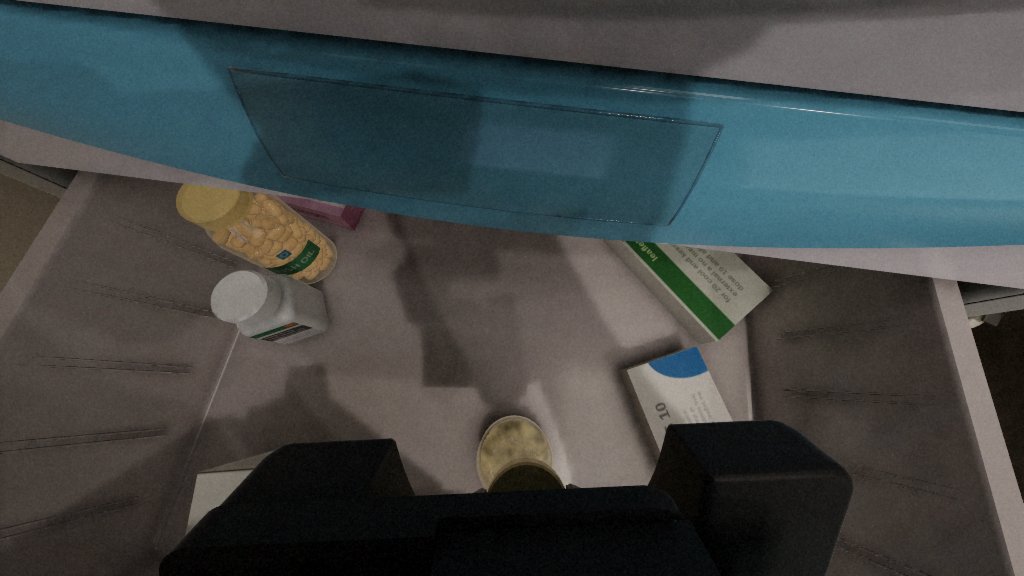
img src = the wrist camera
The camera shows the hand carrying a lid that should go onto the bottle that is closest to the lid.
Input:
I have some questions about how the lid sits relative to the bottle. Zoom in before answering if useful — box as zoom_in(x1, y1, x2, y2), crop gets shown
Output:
zoom_in(410, 380, 590, 560)
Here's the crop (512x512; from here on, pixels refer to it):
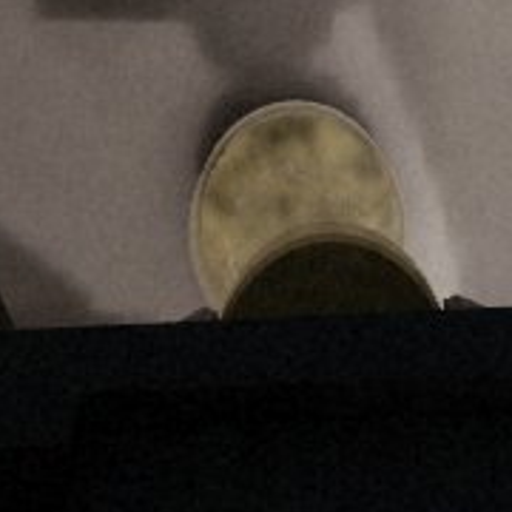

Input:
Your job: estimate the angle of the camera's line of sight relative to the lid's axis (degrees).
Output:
17

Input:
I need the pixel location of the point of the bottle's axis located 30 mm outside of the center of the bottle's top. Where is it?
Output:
[306, 305]

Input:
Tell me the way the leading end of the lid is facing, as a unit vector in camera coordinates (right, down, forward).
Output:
[0.01, 0.30, 0.95]

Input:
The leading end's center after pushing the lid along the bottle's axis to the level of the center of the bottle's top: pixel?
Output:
[323, 294]

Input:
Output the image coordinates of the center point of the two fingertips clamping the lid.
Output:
[325, 328]

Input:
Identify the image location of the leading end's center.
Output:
[331, 349]

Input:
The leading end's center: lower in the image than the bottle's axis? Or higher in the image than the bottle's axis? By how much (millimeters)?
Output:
6 mm lower

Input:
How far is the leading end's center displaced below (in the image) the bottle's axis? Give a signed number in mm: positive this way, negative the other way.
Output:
6

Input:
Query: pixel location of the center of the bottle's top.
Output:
[301, 256]
